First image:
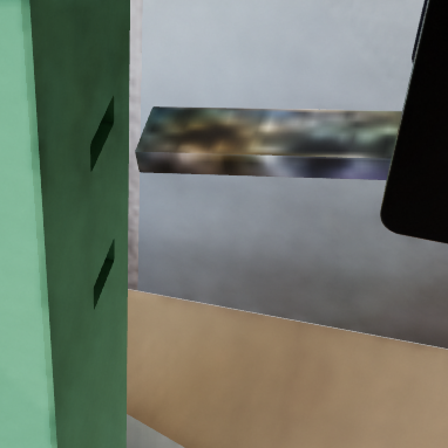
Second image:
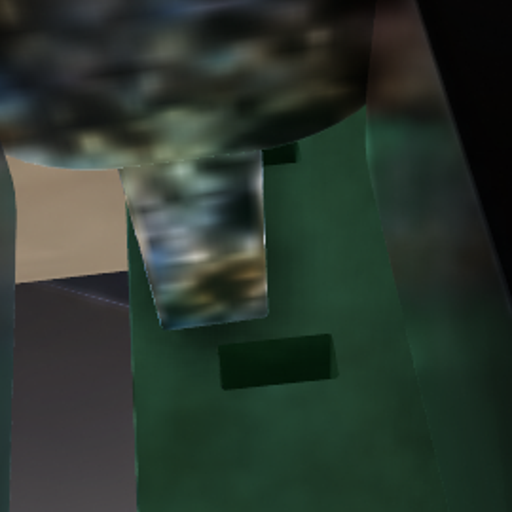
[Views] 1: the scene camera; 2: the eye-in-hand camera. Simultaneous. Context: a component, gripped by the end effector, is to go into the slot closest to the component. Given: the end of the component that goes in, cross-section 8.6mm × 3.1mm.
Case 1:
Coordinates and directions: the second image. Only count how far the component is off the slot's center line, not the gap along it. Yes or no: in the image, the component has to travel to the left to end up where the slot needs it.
No

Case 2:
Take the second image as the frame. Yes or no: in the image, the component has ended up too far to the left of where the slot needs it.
Yes

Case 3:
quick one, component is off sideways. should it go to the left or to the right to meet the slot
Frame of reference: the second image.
to the right

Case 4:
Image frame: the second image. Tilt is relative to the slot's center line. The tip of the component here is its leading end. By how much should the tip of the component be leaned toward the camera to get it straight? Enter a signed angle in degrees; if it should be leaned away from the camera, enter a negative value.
11°

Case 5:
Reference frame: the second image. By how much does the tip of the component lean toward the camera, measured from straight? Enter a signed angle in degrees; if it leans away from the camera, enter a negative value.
-11°

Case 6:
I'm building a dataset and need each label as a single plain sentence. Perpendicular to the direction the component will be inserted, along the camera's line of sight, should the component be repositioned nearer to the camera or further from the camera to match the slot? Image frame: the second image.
It should be repositioned nearer to the camera.

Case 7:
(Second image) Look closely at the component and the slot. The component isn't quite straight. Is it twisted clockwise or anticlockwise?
anticlockwise

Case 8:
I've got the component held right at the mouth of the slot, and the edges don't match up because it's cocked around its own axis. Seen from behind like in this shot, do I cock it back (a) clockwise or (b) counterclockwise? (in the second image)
a

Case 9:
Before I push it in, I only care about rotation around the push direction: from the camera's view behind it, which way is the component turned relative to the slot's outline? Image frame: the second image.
Counterclockwise
